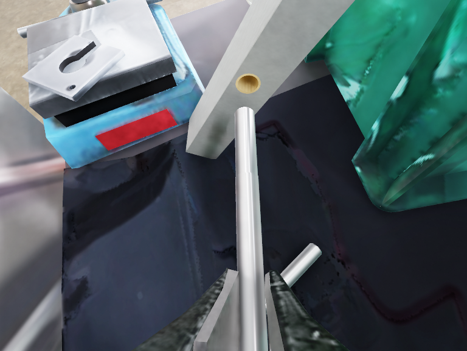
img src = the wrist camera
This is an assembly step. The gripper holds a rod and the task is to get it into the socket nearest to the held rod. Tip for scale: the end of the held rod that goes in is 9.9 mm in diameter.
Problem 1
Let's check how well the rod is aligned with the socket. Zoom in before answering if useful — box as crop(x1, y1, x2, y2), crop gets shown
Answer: crop(190, 20, 340, 170)
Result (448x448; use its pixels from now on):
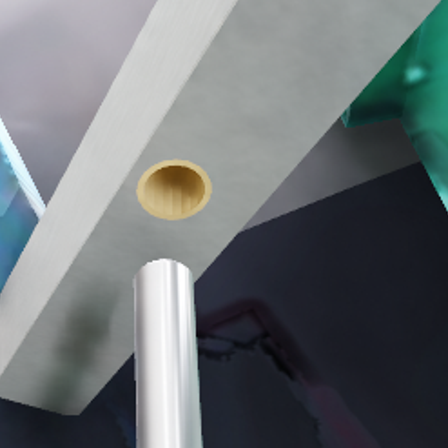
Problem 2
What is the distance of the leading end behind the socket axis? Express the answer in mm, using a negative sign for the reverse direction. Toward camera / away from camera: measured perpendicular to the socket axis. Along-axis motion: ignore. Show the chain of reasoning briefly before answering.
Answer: Leading end at (163, 275), socket at (174, 191)
Gap along the axis ≈ 21.8 mm
Pushed straight in, it lands at (161, 184)
Its miss has a component of 7.3 px toward the viewer
Scale that way ≈ 4.38 px/mm
Offset = 7.3 / 4.38 = 1.7 mm
Answer: -1.7
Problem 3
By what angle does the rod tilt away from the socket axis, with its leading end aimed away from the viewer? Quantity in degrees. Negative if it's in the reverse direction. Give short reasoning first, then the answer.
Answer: If it were straight, the rod would be seen about 47° from end-on
It's seen about 54° from end-on
Its rear end leans 54 - 47 = 7° away from the viewer, so its leading end points toward the viewer
Answer: -7
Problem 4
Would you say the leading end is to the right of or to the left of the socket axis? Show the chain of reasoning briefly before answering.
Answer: Leading end at (163, 275), socket at (174, 191)
Gap along the axis ≈ 21.8 mm
Pushed straight in, it lands at (161, 184)
Its miss has a component of 12.5 px to the left
Scale that way ≈ 5.42 px/mm
Offset = 12.5 / 5.42 = 2.3 mm
Answer: left
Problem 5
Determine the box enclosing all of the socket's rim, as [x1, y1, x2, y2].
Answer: [143, 165, 204, 214]
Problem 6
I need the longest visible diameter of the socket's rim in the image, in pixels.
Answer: 61 px
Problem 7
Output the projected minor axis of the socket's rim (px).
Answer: 49 px
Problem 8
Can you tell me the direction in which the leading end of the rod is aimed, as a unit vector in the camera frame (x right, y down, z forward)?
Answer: [-0.01, -0.93, 0.37]
